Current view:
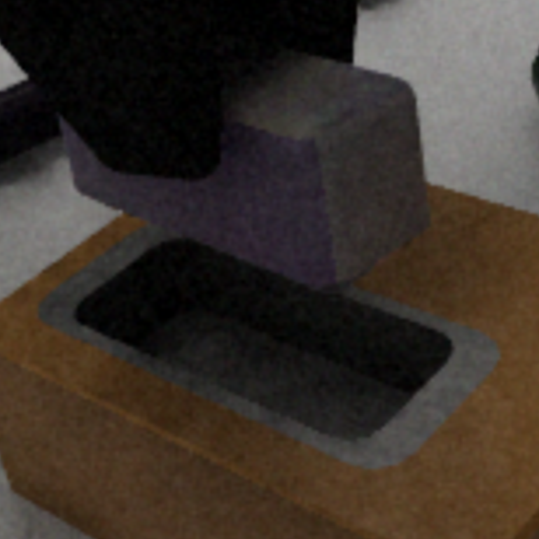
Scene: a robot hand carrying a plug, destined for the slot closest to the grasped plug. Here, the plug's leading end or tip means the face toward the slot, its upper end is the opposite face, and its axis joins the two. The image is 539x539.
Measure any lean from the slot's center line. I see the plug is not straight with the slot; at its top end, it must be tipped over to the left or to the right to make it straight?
It must be tipped to the left.
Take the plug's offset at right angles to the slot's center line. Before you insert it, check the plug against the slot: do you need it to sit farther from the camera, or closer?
Closer
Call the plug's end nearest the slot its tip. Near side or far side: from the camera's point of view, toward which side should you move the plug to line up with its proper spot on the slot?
Near side
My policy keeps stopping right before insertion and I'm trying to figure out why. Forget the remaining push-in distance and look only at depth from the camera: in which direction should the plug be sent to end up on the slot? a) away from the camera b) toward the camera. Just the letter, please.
b
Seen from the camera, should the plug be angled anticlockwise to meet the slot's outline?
Yes
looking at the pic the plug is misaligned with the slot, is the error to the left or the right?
to the right
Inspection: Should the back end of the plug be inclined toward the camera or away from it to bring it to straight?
The back end should be inclined 5° toward the camera.
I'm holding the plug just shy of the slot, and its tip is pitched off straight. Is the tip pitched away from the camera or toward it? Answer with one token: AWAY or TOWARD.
TOWARD
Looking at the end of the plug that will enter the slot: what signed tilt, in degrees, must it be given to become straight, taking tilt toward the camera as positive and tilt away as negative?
-5°
